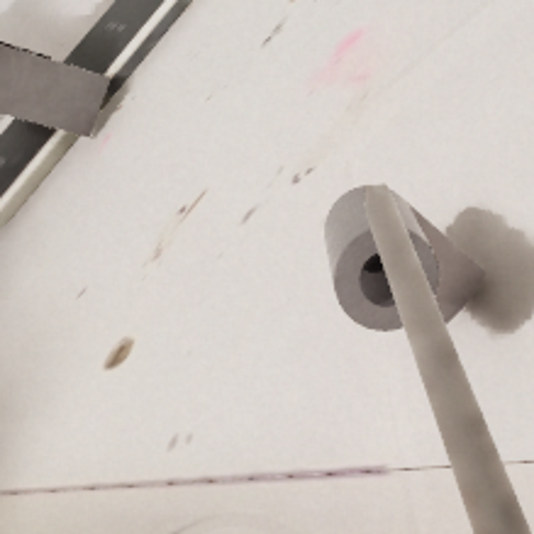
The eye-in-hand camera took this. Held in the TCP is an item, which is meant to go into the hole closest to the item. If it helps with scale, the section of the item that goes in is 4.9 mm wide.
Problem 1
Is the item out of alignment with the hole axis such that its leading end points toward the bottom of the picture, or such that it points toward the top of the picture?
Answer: Up
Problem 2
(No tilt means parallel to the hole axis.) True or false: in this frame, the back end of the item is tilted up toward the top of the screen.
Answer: False
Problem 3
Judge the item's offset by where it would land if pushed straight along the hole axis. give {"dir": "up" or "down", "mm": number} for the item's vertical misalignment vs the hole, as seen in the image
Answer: {"dir": "up", "mm": 19}
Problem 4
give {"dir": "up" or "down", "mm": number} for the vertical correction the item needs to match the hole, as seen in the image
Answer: {"dir": "down", "mm": 19}
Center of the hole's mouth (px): (387, 278)
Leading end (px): (372, 186)
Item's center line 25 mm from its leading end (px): (395, 247)
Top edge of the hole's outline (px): (387, 250)
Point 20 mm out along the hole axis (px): (399, 314)
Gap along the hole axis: 13 mm
